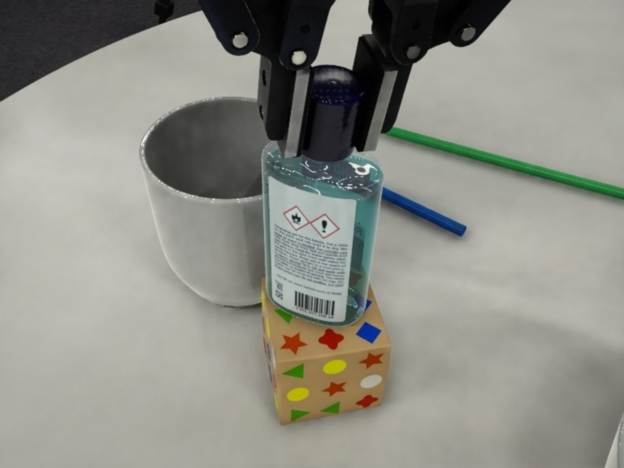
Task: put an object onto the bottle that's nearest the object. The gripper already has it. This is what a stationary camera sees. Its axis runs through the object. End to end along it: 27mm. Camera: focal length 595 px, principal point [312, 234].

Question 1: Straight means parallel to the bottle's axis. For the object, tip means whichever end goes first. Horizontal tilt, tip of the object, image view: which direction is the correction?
Right
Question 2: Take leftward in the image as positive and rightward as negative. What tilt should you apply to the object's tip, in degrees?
-5.1°
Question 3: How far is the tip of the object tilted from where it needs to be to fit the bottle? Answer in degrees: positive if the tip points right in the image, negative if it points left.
-5.1°
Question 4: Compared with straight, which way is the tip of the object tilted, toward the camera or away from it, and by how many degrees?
Away from the camera, 3.3°
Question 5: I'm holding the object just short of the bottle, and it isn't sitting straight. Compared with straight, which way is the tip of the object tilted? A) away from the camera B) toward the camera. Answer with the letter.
A
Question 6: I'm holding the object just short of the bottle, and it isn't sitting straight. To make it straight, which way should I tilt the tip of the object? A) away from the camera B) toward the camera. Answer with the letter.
B
